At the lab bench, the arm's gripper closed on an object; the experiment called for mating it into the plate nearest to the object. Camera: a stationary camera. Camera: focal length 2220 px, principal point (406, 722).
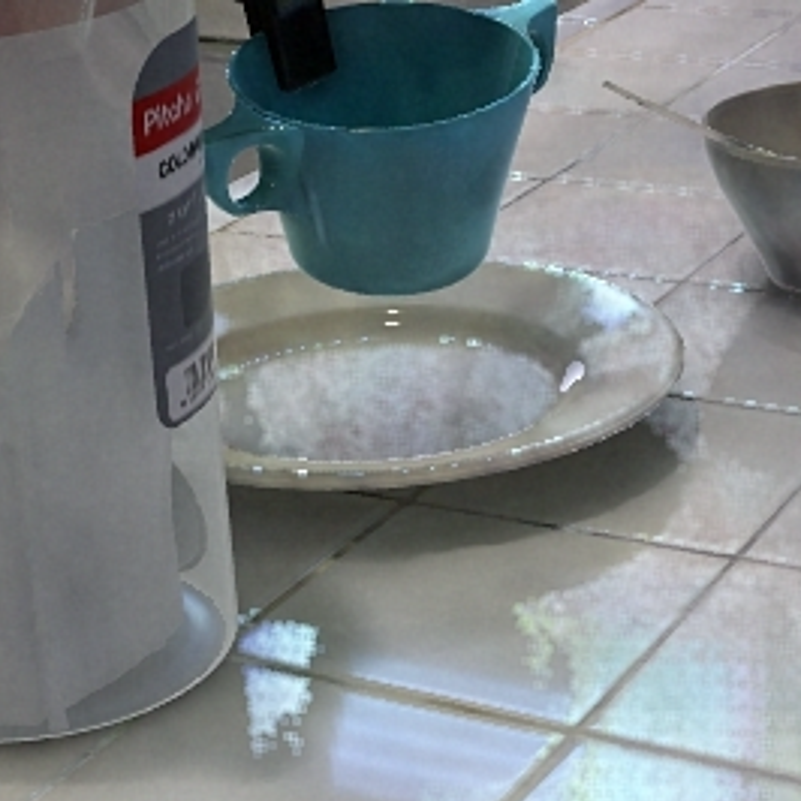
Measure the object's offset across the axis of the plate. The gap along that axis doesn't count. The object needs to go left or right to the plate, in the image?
Left
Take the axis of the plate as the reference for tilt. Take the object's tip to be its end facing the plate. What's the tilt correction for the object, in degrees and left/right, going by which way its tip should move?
2° right
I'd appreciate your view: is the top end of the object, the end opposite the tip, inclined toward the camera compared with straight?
Yes
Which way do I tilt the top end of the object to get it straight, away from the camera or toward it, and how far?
Away from the camera, 9 degrees
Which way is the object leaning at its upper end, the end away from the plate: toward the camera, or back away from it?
Toward the camera
